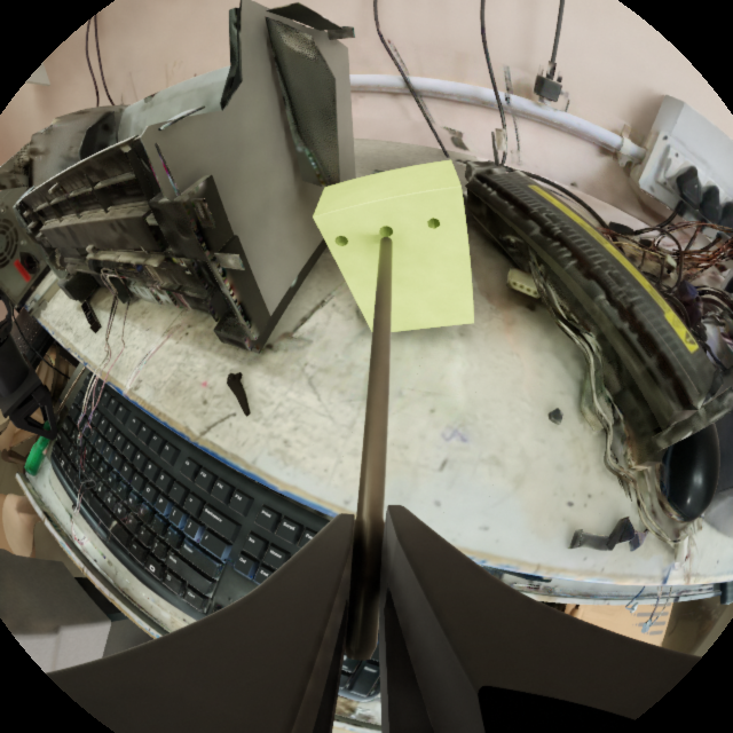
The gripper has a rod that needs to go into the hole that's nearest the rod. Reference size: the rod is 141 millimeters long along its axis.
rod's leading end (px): (386, 242)
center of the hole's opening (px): (386, 231)
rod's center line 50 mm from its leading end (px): (382, 314)
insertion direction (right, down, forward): [0.08, -0.86, 0.50]
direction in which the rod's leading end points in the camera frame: [0.07, -0.77, 0.63]

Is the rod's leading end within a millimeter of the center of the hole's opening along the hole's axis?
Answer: no
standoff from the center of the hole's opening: 5 mm

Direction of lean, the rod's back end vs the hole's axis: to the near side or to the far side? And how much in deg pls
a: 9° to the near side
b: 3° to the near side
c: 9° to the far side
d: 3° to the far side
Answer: a

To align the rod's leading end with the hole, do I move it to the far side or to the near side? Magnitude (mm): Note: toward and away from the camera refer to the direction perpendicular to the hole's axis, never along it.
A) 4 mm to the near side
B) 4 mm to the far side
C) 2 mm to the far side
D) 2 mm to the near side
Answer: D

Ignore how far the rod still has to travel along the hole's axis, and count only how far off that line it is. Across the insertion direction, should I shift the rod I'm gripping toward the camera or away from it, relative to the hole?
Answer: I should shift it toward the camera.
